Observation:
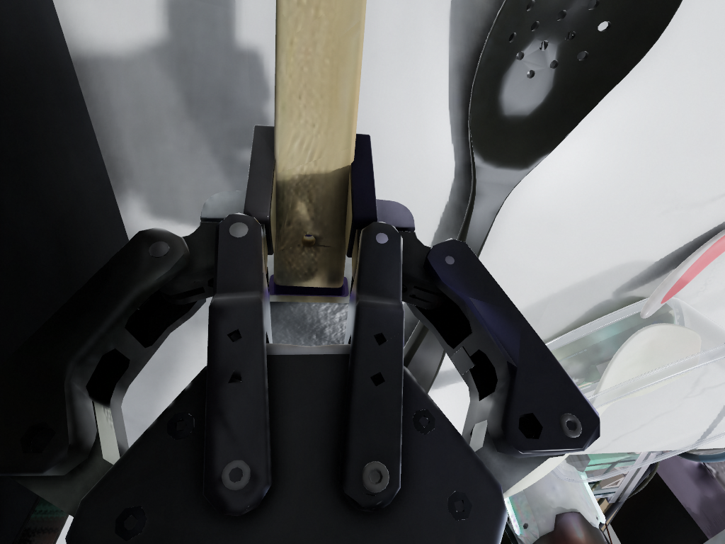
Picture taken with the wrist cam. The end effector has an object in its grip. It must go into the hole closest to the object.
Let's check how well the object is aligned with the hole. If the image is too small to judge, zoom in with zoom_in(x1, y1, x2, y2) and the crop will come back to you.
zoom_in(80, 0, 450, 370)
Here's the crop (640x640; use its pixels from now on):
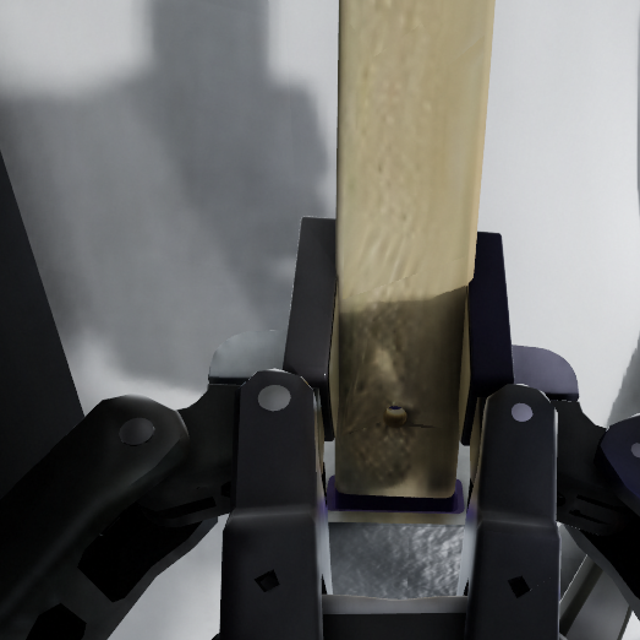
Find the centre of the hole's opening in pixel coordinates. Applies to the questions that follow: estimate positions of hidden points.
(395, 493)
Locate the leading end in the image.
(395, 488)
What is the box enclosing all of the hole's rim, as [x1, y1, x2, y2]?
[330, 475, 459, 512]
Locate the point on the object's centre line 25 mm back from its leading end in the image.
(401, 378)
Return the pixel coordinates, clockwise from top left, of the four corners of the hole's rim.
(335, 475), (455, 479), (459, 512), (330, 509)
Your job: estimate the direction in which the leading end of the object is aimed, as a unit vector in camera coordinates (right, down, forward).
[-0.11, 0.89, 0.45]
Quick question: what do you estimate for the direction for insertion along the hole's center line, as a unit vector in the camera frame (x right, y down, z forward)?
[-0.12, 0.81, 0.57]
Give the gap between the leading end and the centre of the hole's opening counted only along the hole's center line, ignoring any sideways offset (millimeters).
1.2
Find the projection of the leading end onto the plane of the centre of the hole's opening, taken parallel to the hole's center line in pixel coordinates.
(395, 492)
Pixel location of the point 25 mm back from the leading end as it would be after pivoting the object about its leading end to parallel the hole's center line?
(400, 385)
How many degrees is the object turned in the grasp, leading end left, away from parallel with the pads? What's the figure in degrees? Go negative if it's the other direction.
1
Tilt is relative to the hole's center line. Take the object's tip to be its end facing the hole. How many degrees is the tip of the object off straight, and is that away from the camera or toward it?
8°, toward the camera
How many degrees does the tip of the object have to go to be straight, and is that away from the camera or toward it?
8°, away from the camera
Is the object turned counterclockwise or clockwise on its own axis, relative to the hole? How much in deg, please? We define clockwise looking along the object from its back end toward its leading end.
0°
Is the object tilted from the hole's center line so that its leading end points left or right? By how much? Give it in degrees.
0°
